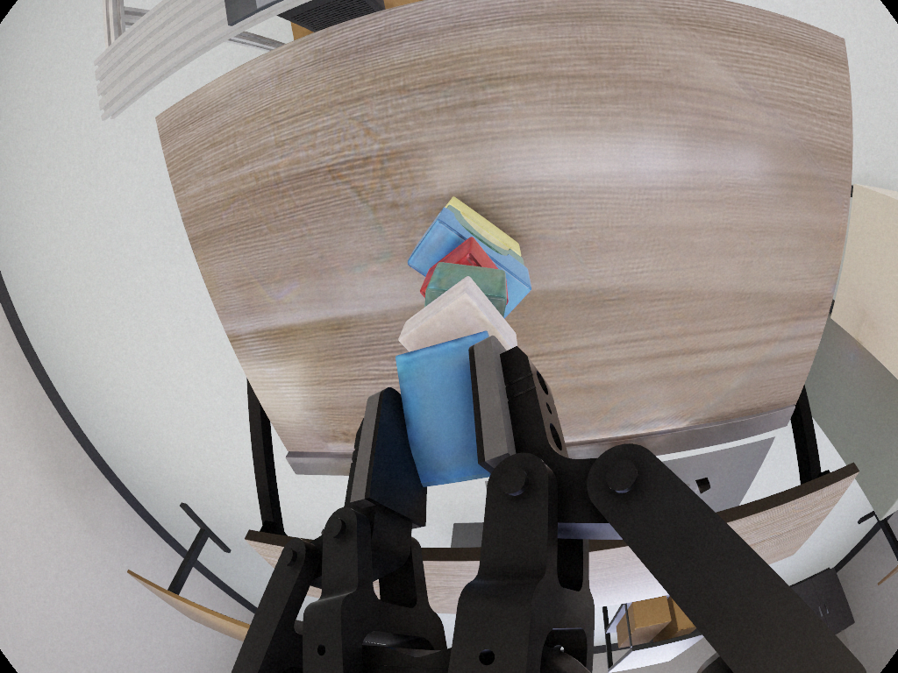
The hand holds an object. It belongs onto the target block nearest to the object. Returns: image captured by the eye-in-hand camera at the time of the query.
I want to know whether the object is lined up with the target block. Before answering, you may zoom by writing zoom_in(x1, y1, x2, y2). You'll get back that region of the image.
zoom_in(340, 260, 570, 490)
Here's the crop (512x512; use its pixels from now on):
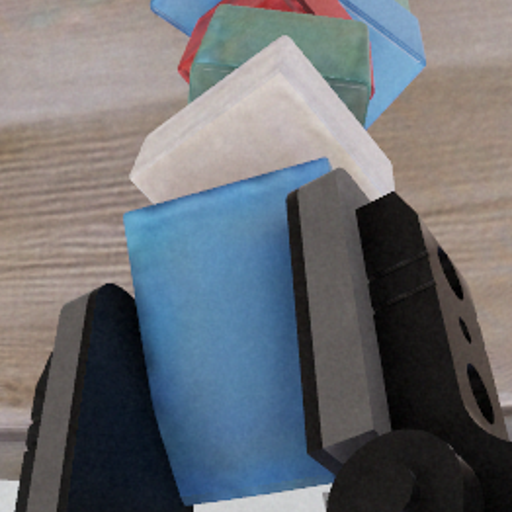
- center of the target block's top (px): (260, 195)
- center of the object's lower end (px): (260, 266)
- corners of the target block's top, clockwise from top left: (123, 180), (280, 67), (399, 209), (244, 302)
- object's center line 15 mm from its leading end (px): (249, 337)
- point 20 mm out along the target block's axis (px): (247, 276)
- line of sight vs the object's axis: 37°
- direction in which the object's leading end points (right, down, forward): [0.10, -0.51, 0.86]
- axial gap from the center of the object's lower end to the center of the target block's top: 13.3 mm
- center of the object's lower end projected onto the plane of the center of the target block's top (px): (267, 213)
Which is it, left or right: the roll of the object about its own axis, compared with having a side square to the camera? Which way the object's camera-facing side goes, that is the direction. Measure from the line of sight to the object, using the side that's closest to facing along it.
left
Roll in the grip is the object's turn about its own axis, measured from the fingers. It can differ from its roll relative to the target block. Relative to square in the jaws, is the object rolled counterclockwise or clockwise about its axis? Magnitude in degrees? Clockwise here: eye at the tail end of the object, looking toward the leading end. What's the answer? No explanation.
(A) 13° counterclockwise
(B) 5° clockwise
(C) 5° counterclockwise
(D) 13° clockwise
D
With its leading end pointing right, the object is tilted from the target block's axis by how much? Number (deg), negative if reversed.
0
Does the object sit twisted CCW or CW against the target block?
It sits twisted 19° CW.
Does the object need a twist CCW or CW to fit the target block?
It needs a 19° twist CCW.
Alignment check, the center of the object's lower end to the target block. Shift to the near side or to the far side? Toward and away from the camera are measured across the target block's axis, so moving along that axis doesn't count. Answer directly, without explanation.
near side
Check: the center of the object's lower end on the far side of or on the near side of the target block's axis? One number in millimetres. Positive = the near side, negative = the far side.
-3.1
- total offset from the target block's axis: 3.4 mm
